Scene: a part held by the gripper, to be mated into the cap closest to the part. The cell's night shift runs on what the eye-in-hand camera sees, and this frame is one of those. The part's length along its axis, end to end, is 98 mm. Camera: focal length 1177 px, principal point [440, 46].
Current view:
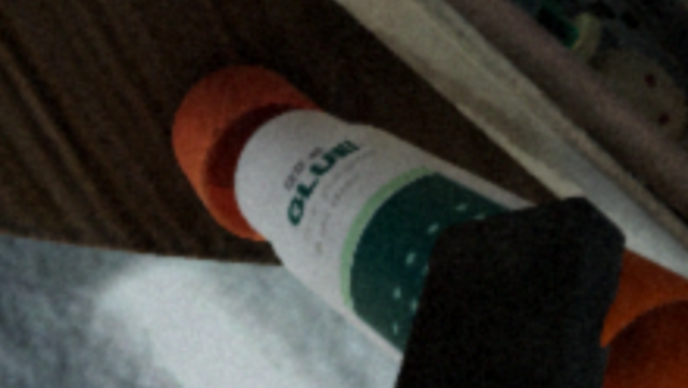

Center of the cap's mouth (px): [274, 169]
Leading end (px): [300, 176]
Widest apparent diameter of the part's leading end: 138 px
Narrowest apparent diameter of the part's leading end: 121 px
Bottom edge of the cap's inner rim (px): [277, 233]
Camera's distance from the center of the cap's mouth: 20.9 cm
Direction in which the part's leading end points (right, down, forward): [-0.48, -0.15, 0.87]
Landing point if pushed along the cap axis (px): [292, 168]

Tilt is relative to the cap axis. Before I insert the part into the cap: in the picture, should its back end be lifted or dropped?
Dropped

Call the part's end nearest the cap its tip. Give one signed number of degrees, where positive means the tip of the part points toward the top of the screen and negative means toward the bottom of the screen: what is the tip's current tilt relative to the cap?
-4

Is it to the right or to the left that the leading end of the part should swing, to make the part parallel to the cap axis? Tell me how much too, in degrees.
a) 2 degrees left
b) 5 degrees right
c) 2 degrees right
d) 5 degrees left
b

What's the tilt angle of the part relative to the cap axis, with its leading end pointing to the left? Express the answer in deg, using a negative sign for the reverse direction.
5

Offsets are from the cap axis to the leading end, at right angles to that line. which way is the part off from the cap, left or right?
right

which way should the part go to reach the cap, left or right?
left
